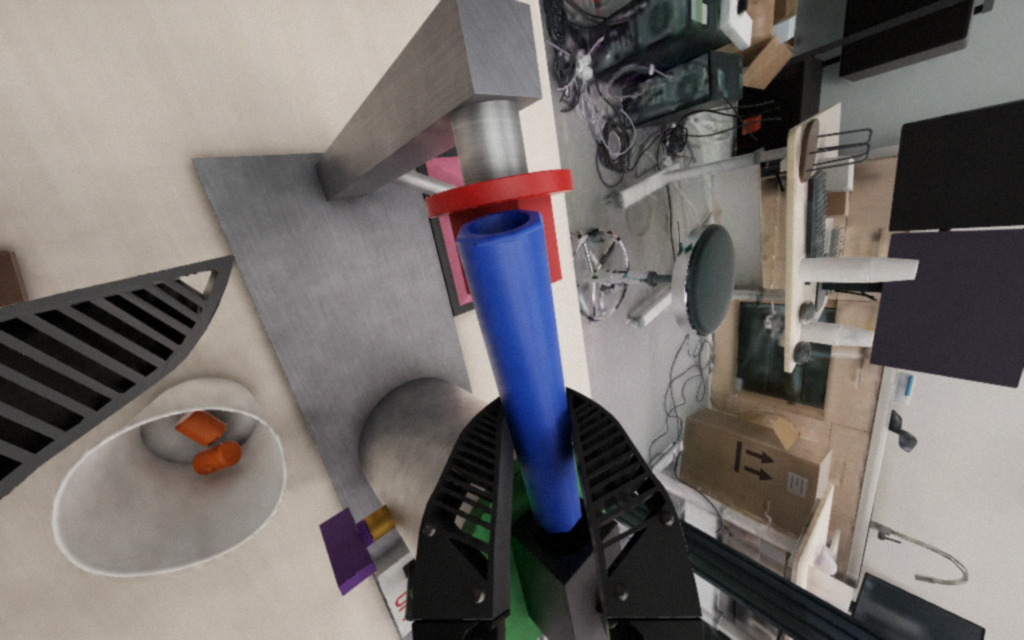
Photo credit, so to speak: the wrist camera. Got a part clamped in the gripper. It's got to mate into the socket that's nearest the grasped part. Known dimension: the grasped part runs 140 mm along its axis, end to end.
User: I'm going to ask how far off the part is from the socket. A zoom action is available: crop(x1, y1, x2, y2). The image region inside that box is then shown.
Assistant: crop(400, 310, 690, 600)
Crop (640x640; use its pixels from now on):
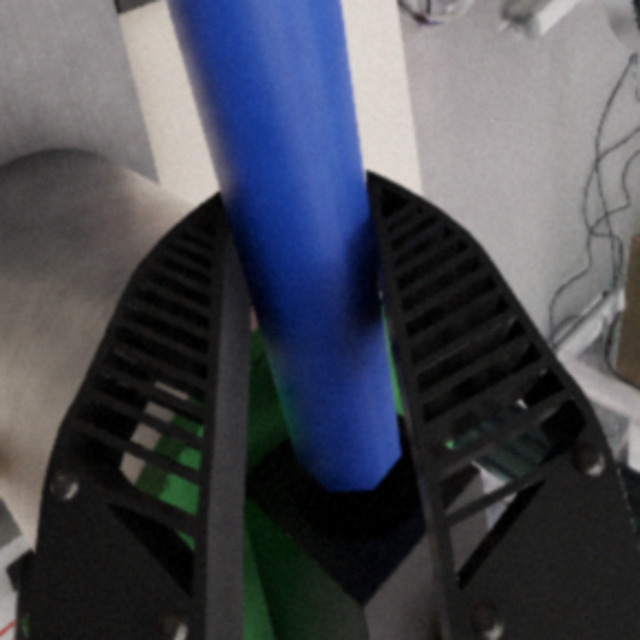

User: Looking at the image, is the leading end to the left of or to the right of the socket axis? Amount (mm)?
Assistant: Left, 0.2 mm

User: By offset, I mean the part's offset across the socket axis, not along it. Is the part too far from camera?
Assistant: Yes

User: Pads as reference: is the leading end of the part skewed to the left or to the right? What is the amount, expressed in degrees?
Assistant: 0°

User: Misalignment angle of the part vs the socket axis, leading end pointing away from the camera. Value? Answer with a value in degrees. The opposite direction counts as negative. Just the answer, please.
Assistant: 15
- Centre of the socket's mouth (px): (355, 476)
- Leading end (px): (347, 439)
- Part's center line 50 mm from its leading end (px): (318, 295)
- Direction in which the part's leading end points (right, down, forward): [0.18, 0.82, 0.54]

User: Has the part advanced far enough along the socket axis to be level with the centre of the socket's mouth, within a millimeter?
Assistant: No
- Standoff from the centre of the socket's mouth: 7.9 mm
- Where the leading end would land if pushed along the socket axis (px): (352, 466)
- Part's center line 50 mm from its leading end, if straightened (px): (312, 245)
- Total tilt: 15°
